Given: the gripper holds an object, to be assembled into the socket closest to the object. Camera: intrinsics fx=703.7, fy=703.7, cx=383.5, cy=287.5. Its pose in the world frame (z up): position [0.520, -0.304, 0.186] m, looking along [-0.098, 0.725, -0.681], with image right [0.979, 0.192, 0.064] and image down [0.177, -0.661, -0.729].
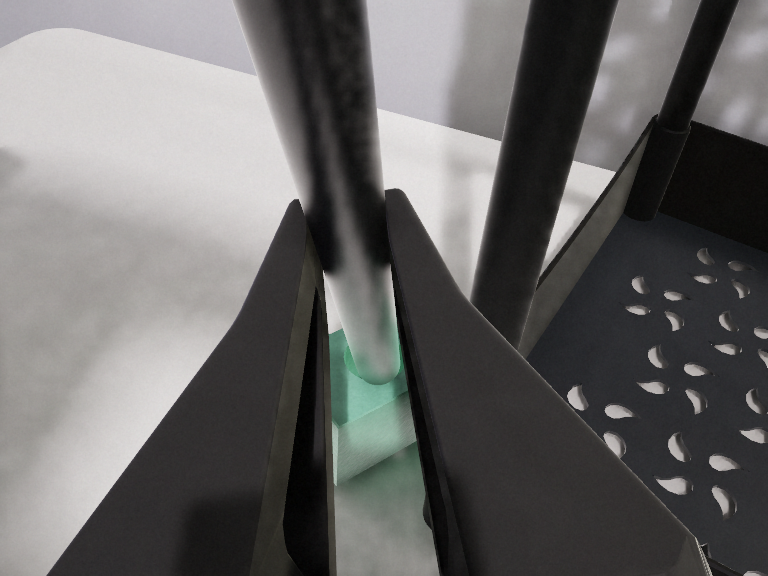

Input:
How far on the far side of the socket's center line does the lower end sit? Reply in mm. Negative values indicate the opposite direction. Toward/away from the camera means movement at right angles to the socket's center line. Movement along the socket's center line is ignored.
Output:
-5.6

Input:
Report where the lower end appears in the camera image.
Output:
(378, 364)

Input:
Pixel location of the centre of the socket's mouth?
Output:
(374, 357)

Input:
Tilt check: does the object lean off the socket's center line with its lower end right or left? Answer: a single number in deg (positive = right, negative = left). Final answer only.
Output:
4

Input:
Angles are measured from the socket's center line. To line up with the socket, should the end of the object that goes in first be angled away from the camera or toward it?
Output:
toward

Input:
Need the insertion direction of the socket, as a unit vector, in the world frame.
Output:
[0.00, 0.00, -1.00]

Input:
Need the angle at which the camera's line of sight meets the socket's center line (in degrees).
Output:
41°

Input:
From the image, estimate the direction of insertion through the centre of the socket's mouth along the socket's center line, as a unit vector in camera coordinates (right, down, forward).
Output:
[-0.06, 0.73, 0.68]

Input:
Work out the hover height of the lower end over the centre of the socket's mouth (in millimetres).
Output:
3.6 mm

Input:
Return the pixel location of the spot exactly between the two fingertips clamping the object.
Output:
(350, 217)

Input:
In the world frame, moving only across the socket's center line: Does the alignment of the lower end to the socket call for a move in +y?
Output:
yes

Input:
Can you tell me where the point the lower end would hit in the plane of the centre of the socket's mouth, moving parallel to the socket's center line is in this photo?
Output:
(377, 372)

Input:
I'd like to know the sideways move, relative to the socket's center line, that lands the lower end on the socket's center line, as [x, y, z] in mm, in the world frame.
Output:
[-1.9, 5.4, 0.0]

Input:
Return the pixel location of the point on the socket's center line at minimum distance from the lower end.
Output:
(375, 349)

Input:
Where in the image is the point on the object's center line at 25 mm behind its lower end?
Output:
(373, 339)
